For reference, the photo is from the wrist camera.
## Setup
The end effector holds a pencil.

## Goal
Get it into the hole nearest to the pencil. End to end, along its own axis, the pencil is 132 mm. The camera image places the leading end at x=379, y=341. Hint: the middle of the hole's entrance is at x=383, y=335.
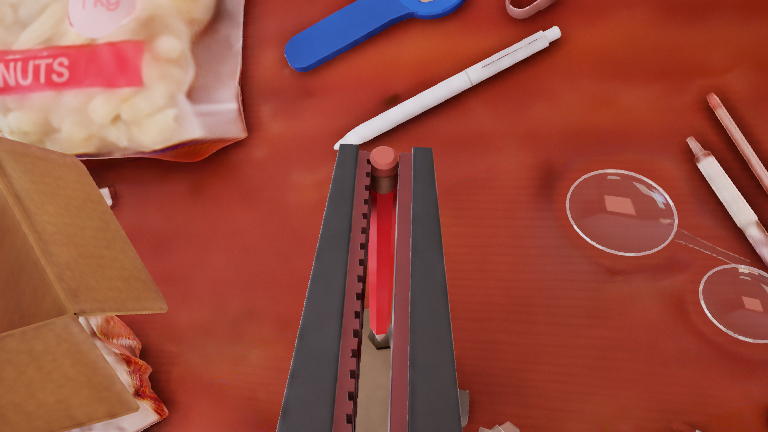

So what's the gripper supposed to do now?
Tilt the pencil's tail end 3° to the near side, pivoting on its leading end. Move the pencil 3.6 mm to the far side. Then push it straight in.
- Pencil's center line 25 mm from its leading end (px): x=380, y=319
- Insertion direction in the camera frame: [0.01, 0.45, 0.89]
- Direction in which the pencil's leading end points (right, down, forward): [-0.01, 0.49, 0.87]
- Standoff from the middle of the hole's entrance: 4.6 mm
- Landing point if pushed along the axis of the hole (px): x=379, y=344
